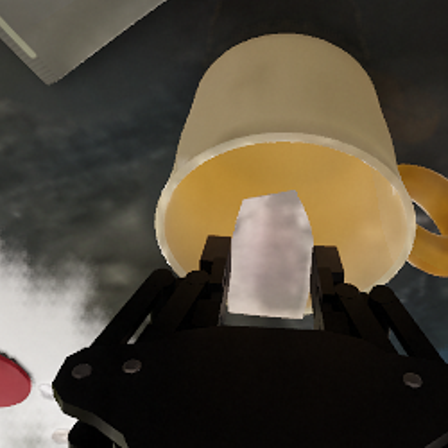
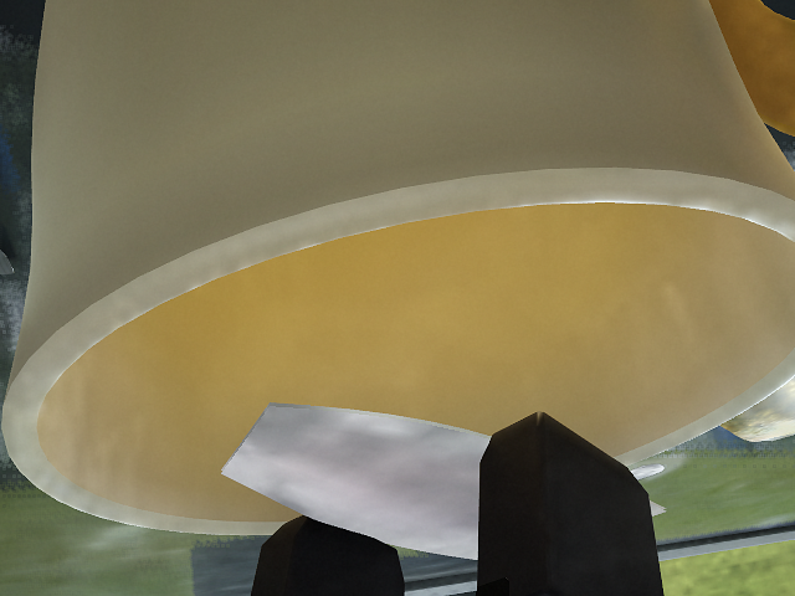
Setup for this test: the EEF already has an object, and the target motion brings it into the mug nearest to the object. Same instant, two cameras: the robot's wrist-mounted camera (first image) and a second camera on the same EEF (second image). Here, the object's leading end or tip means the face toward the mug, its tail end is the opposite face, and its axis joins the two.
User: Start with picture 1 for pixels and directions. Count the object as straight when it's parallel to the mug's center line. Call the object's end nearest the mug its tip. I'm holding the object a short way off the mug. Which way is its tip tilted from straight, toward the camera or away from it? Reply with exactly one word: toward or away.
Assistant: away

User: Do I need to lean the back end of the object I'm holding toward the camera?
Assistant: No.

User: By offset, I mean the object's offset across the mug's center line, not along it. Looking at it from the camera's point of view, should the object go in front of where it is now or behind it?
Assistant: behind

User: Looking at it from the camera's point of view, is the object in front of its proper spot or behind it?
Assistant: front

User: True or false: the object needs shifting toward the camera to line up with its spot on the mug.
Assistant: False

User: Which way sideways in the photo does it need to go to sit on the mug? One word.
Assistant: right
